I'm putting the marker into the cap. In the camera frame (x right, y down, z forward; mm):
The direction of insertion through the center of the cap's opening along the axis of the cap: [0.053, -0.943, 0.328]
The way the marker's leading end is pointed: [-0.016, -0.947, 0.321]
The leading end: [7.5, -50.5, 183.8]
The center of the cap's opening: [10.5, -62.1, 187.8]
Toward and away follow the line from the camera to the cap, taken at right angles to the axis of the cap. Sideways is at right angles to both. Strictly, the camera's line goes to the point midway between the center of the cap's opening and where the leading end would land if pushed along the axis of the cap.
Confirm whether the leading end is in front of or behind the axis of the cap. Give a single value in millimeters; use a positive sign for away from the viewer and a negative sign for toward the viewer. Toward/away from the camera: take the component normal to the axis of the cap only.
0
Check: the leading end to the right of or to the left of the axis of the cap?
left
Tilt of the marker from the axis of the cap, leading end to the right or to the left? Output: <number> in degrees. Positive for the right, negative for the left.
-4
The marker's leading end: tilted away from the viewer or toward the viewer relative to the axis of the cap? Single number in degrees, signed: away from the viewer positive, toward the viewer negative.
-1
